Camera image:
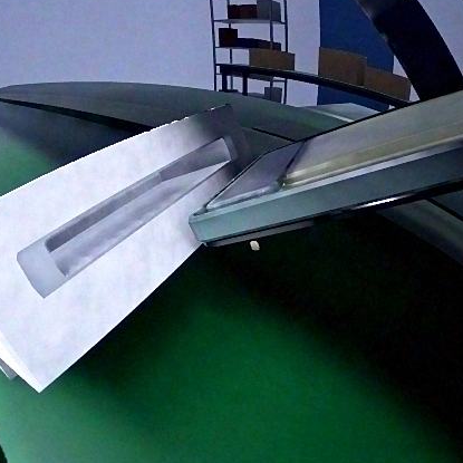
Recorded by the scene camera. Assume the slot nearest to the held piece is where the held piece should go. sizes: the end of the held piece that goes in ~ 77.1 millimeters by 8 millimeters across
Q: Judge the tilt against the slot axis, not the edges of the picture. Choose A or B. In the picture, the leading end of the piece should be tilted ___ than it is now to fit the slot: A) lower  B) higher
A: B
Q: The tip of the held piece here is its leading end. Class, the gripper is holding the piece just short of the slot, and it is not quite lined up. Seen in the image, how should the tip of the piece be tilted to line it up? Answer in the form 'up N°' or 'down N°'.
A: up 4°
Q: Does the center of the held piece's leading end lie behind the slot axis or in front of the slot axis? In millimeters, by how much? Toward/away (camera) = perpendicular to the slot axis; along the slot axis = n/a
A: 30.8 mm behind
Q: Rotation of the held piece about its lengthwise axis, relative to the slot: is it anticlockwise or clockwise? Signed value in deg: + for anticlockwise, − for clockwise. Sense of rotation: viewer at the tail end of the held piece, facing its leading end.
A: -1
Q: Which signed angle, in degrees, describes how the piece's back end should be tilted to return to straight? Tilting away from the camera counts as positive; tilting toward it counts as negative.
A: -4°
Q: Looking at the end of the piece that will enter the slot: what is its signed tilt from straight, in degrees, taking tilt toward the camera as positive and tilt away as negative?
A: 4°
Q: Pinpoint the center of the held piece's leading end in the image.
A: [238, 188]
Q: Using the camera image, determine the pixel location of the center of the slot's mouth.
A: [168, 185]
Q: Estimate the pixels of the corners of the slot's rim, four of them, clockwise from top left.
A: [42, 241], [222, 137], [232, 159], [64, 279]
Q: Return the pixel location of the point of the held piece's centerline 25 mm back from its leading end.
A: [306, 166]
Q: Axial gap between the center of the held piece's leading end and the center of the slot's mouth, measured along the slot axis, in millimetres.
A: 3.8 mm
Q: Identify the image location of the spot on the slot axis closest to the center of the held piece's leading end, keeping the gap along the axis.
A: [179, 181]
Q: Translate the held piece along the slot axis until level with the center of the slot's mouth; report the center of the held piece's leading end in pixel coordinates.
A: [229, 190]
